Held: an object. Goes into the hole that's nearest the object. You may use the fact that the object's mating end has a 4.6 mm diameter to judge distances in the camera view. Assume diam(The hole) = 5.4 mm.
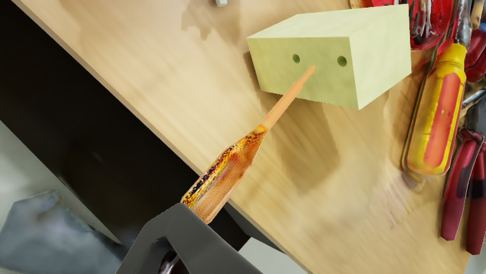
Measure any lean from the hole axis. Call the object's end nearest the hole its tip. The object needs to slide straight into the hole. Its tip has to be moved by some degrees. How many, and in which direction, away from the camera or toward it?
4.4 degrees, toward the camera.
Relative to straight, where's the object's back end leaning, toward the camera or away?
It's leaning toward the camera.
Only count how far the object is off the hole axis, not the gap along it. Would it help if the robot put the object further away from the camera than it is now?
No
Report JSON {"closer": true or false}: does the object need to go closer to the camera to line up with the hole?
{"closer": true}
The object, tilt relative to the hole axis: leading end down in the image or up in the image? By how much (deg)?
15.4° up
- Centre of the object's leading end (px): (314, 66)
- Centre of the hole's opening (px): (342, 61)
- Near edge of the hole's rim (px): (346, 59)
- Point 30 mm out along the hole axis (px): (296, 88)
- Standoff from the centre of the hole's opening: 1.1 cm
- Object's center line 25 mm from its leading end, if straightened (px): (274, 88)
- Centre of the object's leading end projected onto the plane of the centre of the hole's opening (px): (330, 56)
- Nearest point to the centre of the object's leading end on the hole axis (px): (325, 71)
